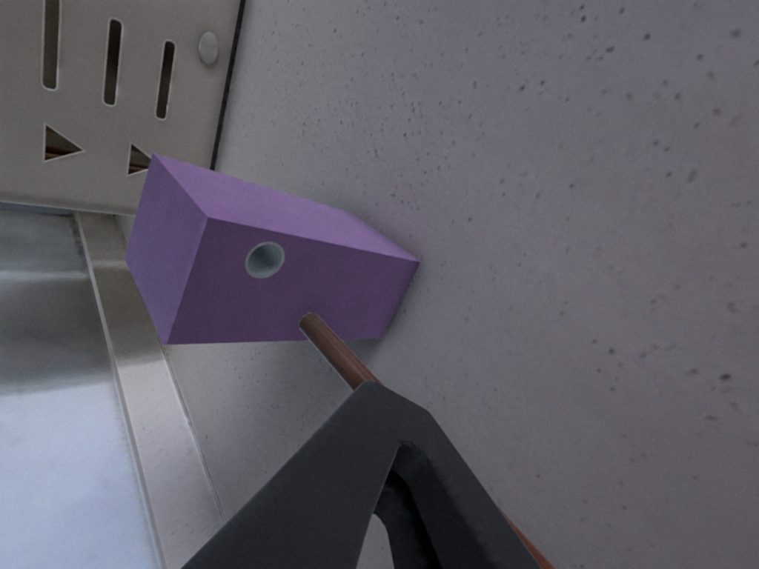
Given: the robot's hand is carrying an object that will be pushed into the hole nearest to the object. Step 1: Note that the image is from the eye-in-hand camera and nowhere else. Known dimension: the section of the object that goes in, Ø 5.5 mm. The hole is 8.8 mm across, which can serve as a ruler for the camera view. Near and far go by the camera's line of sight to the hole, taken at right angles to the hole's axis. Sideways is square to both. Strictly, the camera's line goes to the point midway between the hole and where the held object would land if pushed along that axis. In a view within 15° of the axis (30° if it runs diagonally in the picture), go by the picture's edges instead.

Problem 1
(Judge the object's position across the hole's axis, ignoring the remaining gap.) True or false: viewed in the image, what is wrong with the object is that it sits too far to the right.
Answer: False
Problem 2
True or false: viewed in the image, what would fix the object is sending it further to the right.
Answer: True
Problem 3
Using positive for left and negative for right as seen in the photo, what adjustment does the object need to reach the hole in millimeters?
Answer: -2.1 mm
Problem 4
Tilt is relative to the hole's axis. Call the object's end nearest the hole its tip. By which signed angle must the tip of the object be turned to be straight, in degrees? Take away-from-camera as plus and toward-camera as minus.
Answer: +14°
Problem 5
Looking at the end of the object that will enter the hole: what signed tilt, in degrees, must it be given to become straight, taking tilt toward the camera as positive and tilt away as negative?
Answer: -14°
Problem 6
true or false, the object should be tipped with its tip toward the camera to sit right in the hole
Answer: false
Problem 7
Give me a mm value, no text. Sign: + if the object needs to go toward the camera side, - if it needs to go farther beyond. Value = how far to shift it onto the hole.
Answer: 2.2
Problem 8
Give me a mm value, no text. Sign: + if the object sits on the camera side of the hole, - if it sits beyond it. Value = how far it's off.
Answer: -2.2
